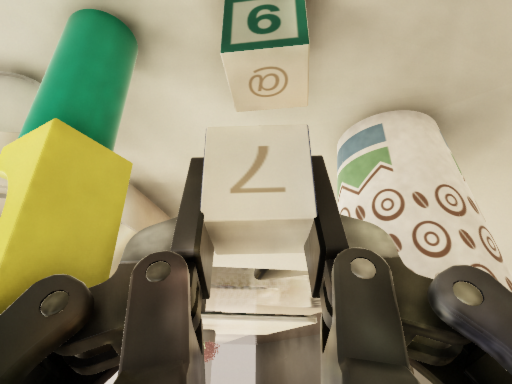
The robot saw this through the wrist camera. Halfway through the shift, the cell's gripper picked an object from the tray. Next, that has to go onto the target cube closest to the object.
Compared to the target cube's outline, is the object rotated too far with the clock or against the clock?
with
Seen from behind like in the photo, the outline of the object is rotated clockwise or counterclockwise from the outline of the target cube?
clockwise
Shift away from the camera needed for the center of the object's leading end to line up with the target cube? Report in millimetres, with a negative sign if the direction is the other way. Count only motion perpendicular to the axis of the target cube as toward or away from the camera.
-2
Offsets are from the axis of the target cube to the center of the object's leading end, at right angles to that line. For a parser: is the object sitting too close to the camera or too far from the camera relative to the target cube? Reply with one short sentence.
It is too far from the camera.
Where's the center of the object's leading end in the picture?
x=258, y=153
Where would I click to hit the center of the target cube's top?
x=268, y=82
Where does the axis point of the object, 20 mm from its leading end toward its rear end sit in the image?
x=259, y=208
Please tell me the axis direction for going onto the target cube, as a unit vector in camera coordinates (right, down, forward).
[0.00, -0.89, 0.46]
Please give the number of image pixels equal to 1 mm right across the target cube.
2.7
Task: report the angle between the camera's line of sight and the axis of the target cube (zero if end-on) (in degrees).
44
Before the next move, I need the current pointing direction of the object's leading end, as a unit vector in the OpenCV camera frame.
[-0.01, -0.89, 0.46]
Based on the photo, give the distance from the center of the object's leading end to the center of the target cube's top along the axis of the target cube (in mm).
30
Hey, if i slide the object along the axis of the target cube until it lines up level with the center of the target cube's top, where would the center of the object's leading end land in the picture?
x=258, y=86
